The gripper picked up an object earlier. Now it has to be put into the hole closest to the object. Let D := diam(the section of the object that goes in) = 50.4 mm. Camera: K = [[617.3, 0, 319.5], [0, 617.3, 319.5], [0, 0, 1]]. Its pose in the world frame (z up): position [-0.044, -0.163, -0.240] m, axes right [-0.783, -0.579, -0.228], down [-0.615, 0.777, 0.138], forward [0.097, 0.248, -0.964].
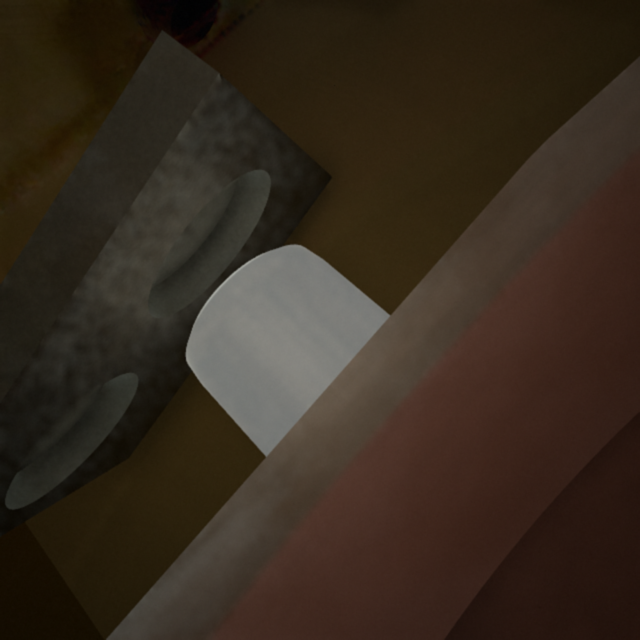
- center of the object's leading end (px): (244, 303)
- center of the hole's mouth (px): (212, 246)
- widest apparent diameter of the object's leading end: 149 px
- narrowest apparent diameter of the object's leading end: 60 px
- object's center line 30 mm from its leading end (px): (314, 371)
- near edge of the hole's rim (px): (188, 224)
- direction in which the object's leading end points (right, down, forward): [-0.70, -0.65, 0.30]
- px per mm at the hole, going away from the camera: 1.1
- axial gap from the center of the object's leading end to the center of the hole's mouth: 15.3 mm
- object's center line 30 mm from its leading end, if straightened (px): (323, 365)
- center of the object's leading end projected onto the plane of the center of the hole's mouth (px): (205, 271)

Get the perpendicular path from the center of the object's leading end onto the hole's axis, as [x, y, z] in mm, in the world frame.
[0.0, -9.7, 7.3]

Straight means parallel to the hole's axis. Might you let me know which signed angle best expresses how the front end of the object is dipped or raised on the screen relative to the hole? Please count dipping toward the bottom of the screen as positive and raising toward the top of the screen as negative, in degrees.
-5°

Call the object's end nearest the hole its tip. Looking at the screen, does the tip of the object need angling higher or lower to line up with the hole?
Lower

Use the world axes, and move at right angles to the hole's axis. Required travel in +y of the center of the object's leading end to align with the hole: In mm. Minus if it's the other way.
-9.7

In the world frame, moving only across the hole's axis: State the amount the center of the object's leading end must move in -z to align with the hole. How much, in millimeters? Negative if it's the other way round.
-7.3

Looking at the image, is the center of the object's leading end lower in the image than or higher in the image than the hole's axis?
lower

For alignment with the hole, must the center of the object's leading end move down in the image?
no

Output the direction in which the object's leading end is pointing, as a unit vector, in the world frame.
[0.98, -0.03, -0.22]

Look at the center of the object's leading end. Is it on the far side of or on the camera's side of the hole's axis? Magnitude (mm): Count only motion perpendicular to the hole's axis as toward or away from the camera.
far side, 9.8 mm

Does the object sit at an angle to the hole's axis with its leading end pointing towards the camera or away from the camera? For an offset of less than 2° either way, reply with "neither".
away

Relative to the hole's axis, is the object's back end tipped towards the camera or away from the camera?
towards
